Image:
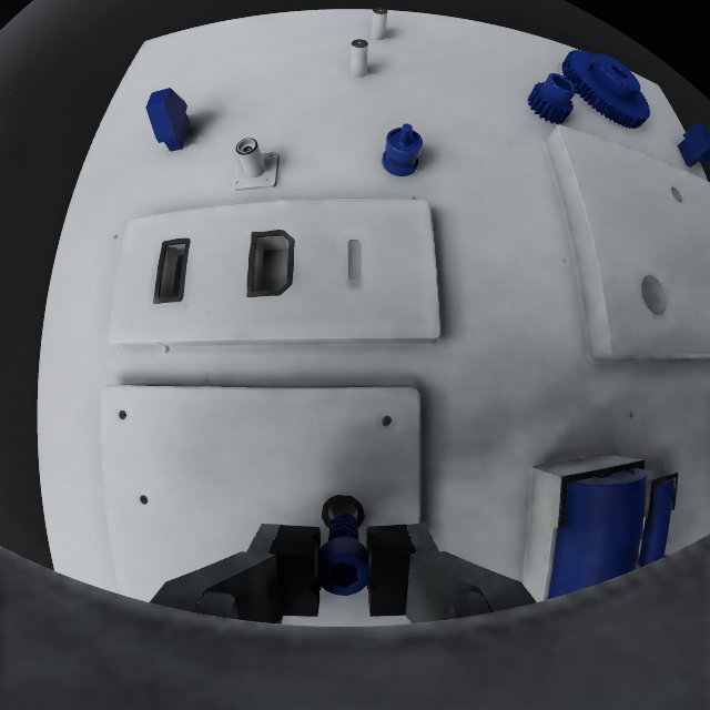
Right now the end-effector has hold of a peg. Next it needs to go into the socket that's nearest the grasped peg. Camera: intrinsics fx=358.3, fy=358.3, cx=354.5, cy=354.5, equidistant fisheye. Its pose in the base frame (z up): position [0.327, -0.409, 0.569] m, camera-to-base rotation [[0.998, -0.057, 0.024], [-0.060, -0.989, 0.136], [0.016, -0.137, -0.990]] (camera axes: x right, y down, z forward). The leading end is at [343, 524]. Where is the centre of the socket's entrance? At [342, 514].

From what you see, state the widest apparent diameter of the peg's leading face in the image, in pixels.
27
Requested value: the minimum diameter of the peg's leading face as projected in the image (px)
24
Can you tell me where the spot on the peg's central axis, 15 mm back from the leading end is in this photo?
[343, 548]
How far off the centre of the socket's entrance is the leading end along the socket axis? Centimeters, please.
0.2 cm
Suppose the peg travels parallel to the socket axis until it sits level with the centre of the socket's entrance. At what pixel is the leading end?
[343, 521]
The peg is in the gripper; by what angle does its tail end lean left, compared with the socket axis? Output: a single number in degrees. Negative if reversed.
-1
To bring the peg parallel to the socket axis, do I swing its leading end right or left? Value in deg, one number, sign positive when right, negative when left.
1
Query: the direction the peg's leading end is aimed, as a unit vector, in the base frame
[0.00, 0.12, -0.99]
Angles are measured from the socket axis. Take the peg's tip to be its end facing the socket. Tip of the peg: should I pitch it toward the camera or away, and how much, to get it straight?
Away, 7°
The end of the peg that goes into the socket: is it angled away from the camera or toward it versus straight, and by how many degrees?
Toward the camera, 7°
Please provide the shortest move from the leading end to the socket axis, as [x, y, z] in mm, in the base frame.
[-0.2, 2.4, 0.0]
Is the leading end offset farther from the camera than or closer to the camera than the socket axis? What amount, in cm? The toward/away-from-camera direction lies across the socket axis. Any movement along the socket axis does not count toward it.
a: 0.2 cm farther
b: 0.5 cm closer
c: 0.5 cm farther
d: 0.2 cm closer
a
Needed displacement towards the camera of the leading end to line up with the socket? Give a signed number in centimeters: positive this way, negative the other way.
0.2
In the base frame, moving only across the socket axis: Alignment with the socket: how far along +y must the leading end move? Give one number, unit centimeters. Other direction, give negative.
0.2
